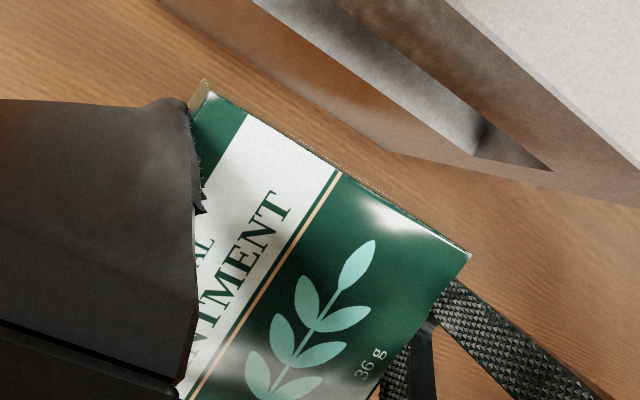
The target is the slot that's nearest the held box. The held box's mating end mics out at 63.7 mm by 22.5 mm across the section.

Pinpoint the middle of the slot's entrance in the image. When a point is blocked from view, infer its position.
[402, 85]
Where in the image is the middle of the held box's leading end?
[343, 165]
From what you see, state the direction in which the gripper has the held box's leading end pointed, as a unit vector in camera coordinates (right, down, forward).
[0.54, -0.83, -0.12]
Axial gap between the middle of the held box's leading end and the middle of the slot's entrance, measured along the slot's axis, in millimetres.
20.3 mm
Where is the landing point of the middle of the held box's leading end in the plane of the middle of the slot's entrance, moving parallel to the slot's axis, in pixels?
[391, 79]
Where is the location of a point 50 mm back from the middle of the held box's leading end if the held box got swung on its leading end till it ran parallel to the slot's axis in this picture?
[226, 377]
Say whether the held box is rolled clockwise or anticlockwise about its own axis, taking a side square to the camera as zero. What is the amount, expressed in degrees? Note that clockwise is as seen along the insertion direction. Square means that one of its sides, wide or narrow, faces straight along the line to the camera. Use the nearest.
clockwise, 24°
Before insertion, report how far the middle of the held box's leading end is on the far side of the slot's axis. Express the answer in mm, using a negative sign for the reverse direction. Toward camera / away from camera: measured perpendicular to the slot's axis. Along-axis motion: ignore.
0.2
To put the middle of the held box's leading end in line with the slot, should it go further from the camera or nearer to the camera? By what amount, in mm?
nearer, 0.2 mm
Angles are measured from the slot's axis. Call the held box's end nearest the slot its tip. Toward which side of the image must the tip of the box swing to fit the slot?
Left
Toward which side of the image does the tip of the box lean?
Right
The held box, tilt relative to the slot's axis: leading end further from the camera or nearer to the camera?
nearer
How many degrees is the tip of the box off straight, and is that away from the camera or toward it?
7°, toward the camera
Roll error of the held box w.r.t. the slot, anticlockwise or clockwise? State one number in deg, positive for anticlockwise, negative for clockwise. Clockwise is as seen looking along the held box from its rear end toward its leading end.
1
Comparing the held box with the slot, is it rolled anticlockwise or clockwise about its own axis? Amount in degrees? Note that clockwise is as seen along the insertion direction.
anticlockwise, 1°
